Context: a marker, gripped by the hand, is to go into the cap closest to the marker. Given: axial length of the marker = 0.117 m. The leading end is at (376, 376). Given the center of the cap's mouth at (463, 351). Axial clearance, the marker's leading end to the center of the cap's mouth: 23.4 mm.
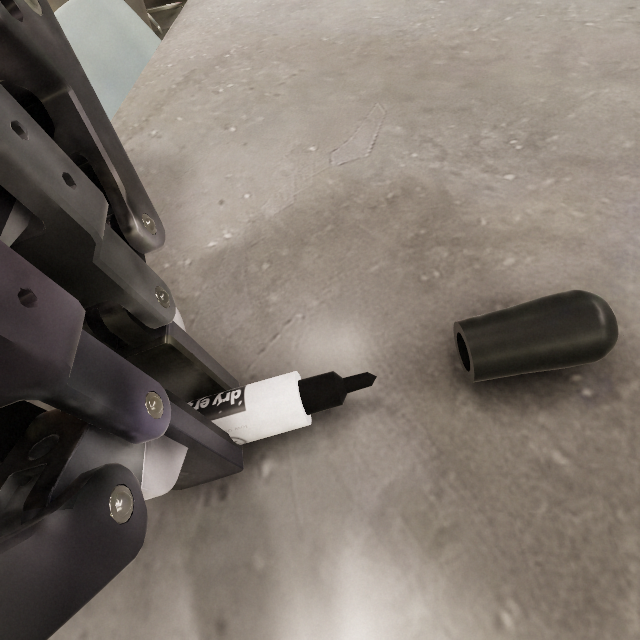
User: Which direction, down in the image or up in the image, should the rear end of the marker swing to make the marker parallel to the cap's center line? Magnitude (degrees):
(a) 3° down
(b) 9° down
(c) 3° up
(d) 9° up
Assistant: c

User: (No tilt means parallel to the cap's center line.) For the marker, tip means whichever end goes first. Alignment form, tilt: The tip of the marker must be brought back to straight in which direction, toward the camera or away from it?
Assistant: The tip must be brought back 3° toward the camera.

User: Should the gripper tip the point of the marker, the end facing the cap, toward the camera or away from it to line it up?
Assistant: Toward the camera

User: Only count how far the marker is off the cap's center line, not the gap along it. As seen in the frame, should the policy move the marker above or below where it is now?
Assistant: Above

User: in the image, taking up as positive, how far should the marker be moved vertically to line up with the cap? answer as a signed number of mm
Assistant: +1.5 mm

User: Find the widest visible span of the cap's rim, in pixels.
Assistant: 41

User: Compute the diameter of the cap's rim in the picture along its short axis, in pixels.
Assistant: 8

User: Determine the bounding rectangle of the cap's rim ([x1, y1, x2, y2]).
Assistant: [456, 332, 470, 371]

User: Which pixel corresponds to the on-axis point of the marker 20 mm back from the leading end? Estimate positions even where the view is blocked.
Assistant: (306, 396)

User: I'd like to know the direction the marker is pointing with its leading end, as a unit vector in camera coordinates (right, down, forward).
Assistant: [0.96, -0.28, -0.06]

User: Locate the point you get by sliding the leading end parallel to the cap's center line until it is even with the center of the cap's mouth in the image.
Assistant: (463, 357)

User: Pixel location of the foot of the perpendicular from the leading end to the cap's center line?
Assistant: (375, 371)
